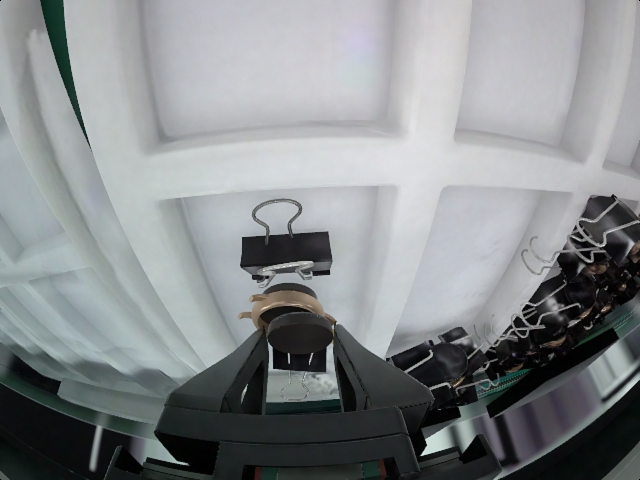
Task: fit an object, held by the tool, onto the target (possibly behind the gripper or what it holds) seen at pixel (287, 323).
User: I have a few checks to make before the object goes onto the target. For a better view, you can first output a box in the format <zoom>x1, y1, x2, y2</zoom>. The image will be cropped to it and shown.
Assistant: <zoom>230, 240, 400, 410</zoom>
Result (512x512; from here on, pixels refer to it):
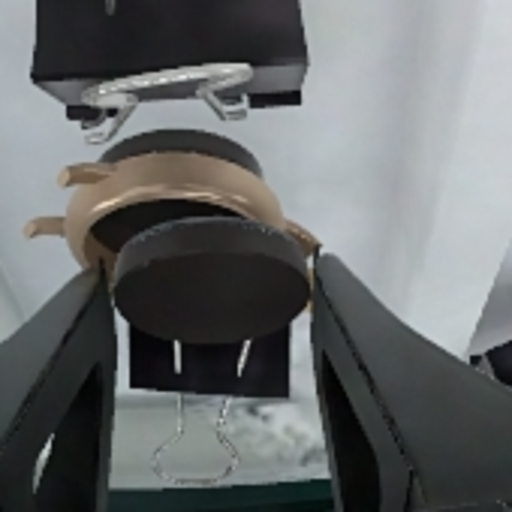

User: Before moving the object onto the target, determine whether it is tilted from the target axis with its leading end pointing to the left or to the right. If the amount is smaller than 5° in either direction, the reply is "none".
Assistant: none

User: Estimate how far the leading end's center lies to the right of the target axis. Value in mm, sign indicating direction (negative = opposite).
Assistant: 6.6

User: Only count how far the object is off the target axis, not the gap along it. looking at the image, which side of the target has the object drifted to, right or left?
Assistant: right

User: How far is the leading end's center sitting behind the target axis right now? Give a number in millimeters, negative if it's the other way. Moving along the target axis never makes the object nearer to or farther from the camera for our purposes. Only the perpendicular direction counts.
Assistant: -5.1

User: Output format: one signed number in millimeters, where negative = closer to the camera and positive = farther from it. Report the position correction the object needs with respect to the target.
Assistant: 5.1

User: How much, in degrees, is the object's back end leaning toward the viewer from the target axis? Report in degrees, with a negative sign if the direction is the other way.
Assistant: -1

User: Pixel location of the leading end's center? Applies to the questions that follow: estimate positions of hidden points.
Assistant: [210, 268]

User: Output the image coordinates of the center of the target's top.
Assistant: [174, 252]

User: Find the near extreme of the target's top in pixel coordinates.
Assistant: [170, 189]

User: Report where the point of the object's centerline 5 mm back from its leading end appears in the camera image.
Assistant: [211, 292]

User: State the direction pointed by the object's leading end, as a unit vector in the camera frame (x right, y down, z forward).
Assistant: [-0.07, -0.65, 0.76]

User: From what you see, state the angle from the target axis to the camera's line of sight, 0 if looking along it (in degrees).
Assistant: 57°

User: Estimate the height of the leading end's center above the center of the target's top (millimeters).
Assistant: 6.9 mm

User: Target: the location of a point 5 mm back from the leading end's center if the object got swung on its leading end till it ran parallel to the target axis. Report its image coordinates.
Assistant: [211, 292]

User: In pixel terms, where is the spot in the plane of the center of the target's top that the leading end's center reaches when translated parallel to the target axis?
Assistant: [209, 237]
